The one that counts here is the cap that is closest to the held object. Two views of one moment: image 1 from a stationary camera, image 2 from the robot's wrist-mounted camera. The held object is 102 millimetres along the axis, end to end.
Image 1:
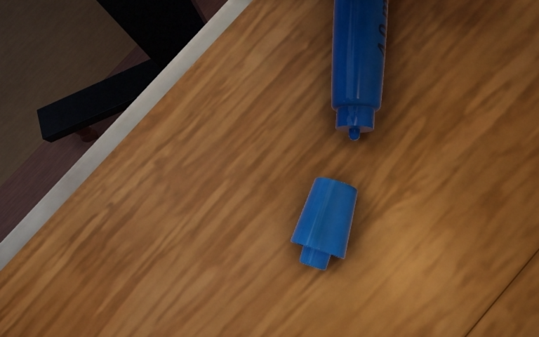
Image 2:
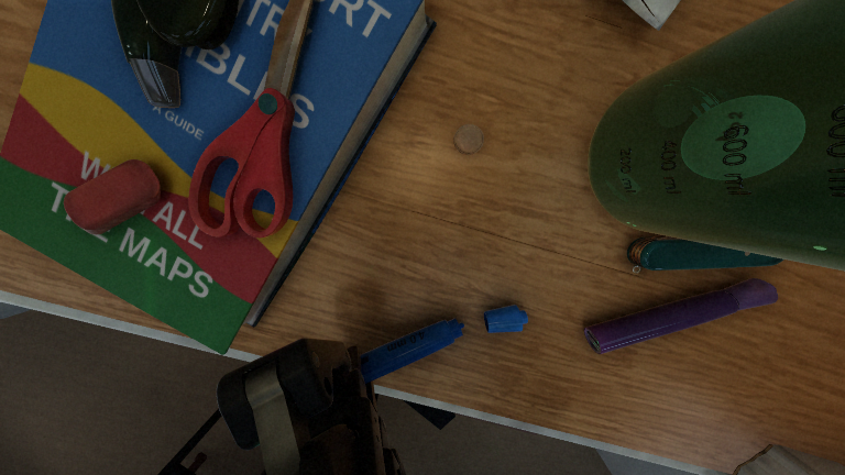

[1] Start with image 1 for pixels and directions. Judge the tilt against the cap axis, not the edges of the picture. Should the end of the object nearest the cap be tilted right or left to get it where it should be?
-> left

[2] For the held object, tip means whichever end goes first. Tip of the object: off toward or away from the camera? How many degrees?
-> Away, 7°

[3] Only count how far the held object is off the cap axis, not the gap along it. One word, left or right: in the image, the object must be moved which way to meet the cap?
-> left
